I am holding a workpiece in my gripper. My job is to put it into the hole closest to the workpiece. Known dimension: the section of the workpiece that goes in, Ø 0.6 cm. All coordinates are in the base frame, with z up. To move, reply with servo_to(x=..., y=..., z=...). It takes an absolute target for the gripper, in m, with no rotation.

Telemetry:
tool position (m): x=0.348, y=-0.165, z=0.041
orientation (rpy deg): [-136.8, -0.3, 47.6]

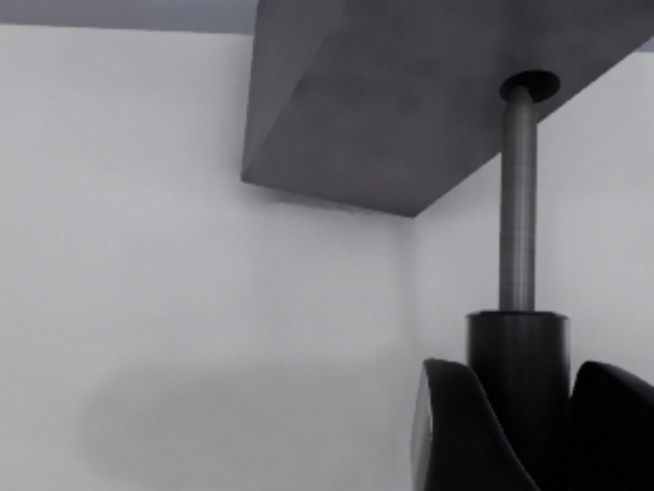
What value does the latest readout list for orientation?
[-136.8, -0.3, 47.6]
